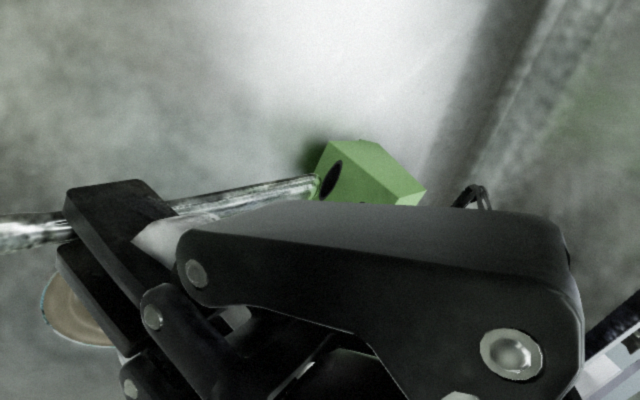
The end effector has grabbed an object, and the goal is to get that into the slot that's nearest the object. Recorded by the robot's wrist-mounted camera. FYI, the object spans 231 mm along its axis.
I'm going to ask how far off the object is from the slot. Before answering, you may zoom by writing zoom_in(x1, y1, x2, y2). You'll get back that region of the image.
zoom_in(180, 110, 370, 300)
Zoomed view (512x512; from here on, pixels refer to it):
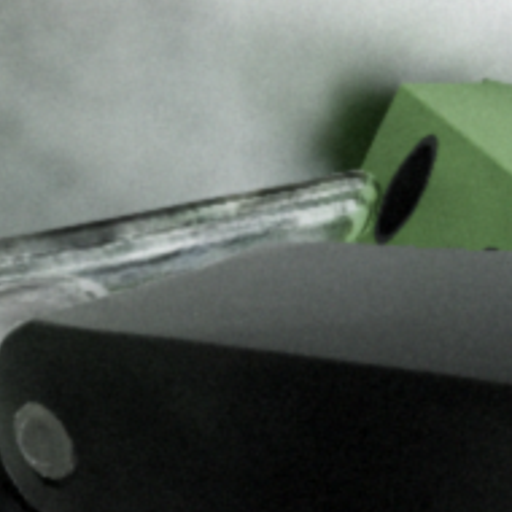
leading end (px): (372, 217)
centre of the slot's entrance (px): (404, 191)
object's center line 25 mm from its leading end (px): (278, 231)
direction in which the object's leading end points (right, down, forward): [0.63, -0.12, 0.77]
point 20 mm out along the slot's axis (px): (340, 201)

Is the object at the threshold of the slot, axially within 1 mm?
no
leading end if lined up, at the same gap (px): (352, 199)
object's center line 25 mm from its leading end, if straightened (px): (277, 234)
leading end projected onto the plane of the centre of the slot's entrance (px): (423, 207)

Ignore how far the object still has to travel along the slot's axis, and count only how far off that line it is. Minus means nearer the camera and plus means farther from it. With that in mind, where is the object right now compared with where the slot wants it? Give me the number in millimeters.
-4.1 mm

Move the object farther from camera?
Yes

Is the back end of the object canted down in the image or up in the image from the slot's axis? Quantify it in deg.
1° up
